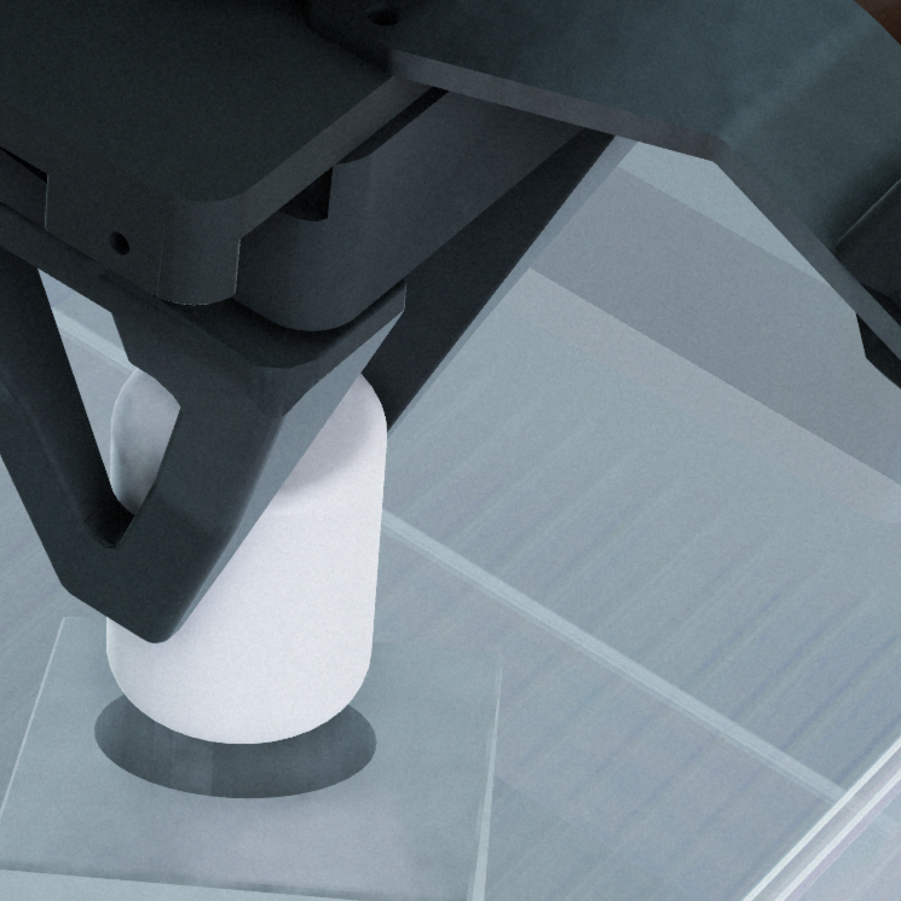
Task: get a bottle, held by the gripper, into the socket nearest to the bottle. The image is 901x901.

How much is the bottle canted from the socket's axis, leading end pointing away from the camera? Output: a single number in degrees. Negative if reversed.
20

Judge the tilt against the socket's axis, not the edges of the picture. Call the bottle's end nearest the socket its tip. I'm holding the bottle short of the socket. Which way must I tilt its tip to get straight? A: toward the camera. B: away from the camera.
A

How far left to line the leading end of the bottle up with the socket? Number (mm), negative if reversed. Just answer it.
-0.2

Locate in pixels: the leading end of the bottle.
(238, 656)

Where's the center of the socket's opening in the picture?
(235, 735)

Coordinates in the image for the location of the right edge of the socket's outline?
(376, 742)

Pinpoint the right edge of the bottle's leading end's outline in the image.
(369, 662)

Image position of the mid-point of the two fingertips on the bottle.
(211, 534)

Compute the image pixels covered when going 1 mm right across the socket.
8.7

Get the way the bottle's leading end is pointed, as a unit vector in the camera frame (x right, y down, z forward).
[-0.08, 0.73, 0.68]

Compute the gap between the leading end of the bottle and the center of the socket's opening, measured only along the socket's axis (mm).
10.0 mm

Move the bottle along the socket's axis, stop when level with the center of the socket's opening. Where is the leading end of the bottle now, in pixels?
(234, 734)
